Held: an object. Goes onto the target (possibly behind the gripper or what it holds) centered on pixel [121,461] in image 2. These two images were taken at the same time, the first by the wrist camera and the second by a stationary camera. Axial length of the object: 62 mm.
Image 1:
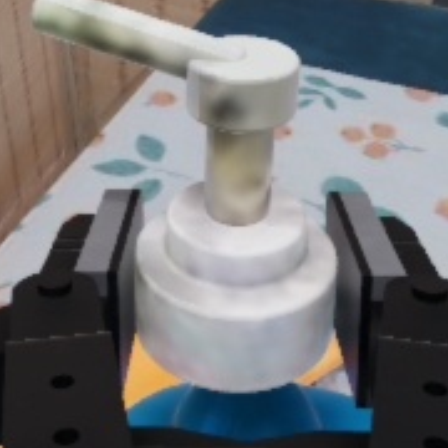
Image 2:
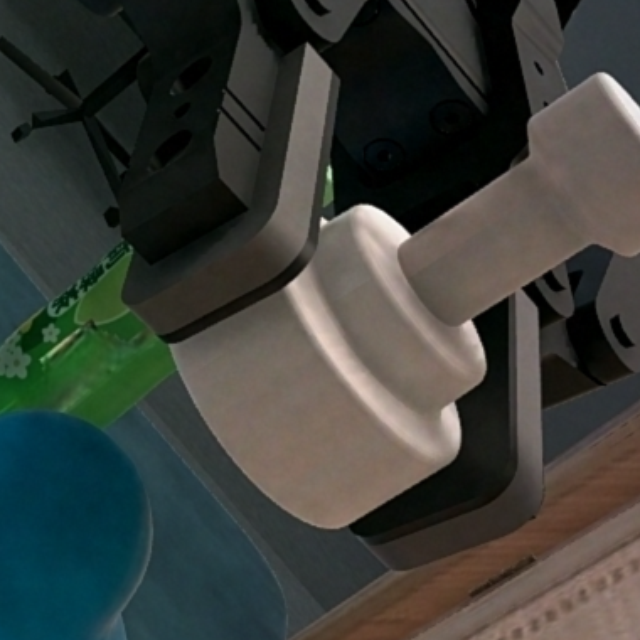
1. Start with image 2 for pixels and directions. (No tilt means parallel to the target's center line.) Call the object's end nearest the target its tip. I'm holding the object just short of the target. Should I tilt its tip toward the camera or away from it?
Toward the camera.
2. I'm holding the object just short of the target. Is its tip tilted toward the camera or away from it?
Away from the camera.
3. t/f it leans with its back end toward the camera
true
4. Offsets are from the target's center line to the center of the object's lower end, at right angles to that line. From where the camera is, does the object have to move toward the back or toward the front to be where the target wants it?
front
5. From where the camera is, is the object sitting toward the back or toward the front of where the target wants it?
back
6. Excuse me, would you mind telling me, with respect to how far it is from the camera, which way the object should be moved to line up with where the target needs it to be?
Nearer the camera
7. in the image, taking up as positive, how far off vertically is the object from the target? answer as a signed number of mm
-3.5 mm
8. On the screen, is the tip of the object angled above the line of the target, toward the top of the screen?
Yes
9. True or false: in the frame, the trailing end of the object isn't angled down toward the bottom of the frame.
False
